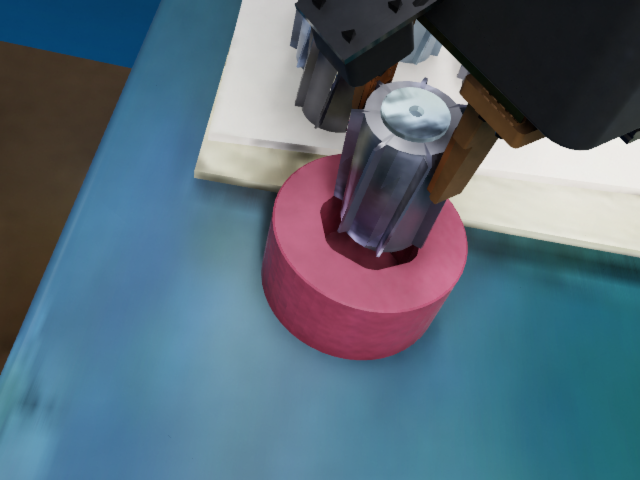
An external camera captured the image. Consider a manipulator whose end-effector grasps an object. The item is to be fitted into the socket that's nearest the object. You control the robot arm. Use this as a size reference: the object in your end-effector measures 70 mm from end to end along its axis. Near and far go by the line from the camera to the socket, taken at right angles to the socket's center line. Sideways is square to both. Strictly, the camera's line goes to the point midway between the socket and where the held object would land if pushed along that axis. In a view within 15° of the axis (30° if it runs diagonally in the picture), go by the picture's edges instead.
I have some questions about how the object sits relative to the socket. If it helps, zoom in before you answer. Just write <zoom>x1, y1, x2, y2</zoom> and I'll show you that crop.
<zoom>240, 90, 500, 350</zoom>
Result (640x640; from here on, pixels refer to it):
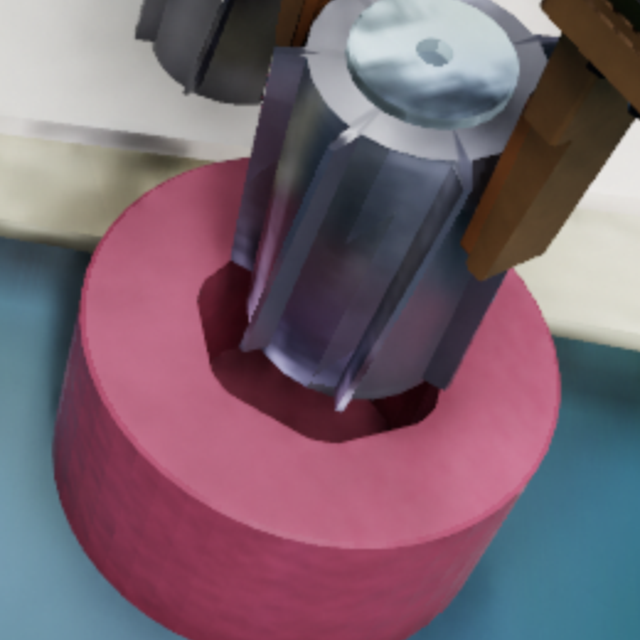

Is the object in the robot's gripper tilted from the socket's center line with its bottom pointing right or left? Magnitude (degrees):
3° right

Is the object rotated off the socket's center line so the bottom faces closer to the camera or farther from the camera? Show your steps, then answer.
Bottom at (349, 312)
50 mm back along its center line: (406, 137)
If it were straight, that would be at (425, 128)
The difference has a component of 14.6 px closer to the camera
At about 4.02 px/mm, that's 14.6 / 4.02 = 3.6 mm
Its back end leans asin(3.6 / 50) = 4° that way, so its bottom points farther from the camera
Answer: farther

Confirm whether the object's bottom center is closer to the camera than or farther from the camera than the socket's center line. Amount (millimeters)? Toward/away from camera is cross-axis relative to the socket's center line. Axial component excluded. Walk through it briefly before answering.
Bottom at (349, 312), socket at (325, 333)
Gap along the axis ≈ 2.5 mm
Pushed straight in, it lands at (345, 321)
Its miss has a component of 19.3 px farther from the camera
Scale that way ≈ 3.91 px/mm
Offset = 19.3 / 3.91 = 4.9 mm
Answer: 4.9 mm farther

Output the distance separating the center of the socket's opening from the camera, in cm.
31.5 cm

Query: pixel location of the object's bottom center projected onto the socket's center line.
(328, 325)

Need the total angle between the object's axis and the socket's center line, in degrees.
5
